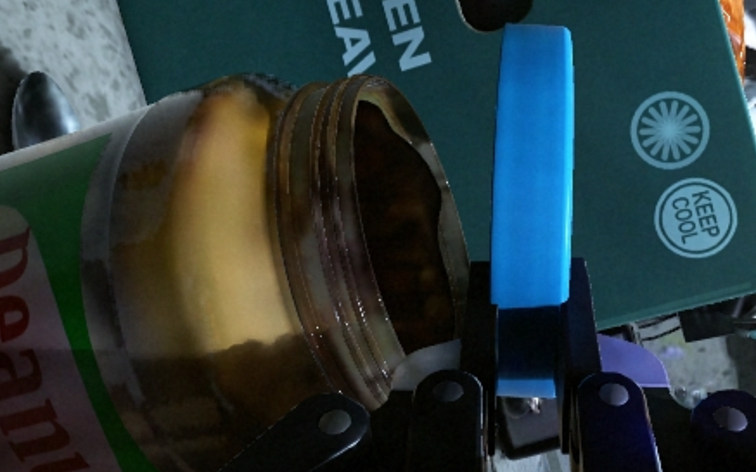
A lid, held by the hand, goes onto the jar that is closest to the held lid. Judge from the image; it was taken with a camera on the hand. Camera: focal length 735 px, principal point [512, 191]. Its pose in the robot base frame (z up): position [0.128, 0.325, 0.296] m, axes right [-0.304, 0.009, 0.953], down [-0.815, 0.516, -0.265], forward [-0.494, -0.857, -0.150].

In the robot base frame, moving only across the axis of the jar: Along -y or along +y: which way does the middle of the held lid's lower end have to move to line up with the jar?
+y
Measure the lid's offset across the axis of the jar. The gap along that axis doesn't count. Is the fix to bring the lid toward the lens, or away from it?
Toward the lens, 11 mm.
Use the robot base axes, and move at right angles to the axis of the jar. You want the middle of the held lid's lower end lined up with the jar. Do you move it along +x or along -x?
+x
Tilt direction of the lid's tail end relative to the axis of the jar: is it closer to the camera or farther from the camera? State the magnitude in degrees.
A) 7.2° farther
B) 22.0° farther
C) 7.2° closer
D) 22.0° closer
A
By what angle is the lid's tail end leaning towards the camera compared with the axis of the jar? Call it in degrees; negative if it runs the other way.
-7.2
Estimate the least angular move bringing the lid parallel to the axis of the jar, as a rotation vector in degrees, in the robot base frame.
[3, 18, 0]
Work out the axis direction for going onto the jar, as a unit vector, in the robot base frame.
[0.00, 0.00, -1.00]
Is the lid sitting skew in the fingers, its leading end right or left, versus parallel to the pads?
left
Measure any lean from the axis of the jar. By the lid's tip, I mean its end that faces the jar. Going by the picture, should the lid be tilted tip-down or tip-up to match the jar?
tip-down
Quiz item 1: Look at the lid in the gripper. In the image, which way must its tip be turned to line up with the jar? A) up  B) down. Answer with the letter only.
B
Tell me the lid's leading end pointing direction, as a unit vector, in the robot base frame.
[0.31, -0.05, -0.95]
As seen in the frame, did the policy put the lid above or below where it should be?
Above
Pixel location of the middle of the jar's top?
[424, 236]
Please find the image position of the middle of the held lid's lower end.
[501, 207]
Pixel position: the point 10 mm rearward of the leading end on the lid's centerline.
[539, 209]
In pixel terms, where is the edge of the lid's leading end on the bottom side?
[495, 389]
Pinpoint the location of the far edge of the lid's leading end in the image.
[507, 201]
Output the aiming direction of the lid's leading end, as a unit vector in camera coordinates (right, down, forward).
[-1.00, -0.03, 0.03]
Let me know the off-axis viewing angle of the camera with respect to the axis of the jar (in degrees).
73.9
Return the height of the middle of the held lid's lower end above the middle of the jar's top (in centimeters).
1.9
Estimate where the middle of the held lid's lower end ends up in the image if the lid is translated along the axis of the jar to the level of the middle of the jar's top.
[433, 226]
